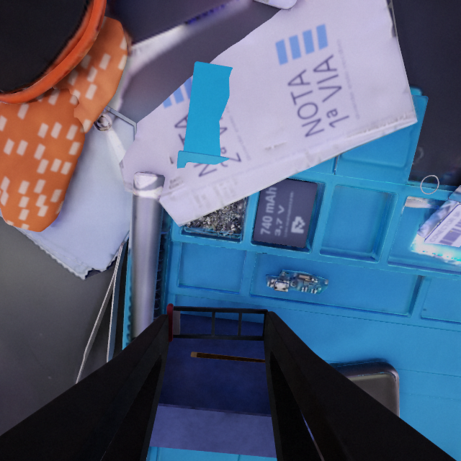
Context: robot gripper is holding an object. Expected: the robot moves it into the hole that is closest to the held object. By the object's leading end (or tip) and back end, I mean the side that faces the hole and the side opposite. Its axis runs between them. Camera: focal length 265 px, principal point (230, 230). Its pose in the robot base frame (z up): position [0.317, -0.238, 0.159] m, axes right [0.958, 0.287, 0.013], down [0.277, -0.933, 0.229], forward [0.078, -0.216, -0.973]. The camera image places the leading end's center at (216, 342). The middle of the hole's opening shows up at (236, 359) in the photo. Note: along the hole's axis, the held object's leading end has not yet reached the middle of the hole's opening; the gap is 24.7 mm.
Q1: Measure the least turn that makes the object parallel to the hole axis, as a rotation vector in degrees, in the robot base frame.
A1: [1, 0, -5]
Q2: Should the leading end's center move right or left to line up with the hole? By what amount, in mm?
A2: Right, 10.5 mm
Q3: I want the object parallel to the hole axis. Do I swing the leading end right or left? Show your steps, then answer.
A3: Leading end at (216, 342)
10 mm back along its center line: (217, 320)
If it were straight, that would be at (219, 320)
The difference has a component of 2.3 px left
At about 2.44 px/mm, that's 2.3 / 2.44 = 0.9 mm
Its back end leans asin(0.9 / 10) = 5° that way, so its leading end points right
Answer: Left
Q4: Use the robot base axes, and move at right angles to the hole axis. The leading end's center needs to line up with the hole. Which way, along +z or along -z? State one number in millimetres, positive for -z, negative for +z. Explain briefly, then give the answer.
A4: Move right ≈ 10.5 mm, along [0.98, 0.15, 0.11]
Move to the far side ≈ 23.3 mm, along [0.11, 0.02, -0.99]
z: 10.5 × 0.11 + 23.3 × -0.99 = -21.9 mm
Answer: +21.9
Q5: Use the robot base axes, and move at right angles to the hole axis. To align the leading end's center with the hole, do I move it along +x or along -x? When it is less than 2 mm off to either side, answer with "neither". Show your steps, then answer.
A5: Move right ≈ 10.5 mm, along [0.98, 0.15, 0.11]
Move to the far side ≈ 23.3 mm, along [0.11, 0.02, -0.99]
x: 10.5 × 0.98 + 23.3 × 0.11 = 12.9 mm
Answer: +x
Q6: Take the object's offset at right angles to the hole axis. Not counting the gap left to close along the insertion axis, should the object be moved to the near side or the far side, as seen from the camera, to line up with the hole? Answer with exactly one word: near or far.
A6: far
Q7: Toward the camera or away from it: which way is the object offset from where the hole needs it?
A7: Toward
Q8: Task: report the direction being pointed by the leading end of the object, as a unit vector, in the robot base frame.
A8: [0.24, -0.97, 0.03]
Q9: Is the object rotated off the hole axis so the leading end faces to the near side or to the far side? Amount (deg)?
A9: Near side, 1°
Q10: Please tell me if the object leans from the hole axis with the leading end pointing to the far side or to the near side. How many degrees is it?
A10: Near side, 1°
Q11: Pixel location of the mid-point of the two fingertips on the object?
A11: (217, 324)
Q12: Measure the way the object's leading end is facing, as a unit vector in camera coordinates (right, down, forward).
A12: [-0.05, 0.98, 0.20]
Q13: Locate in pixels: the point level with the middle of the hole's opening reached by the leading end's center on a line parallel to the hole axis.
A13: (209, 391)
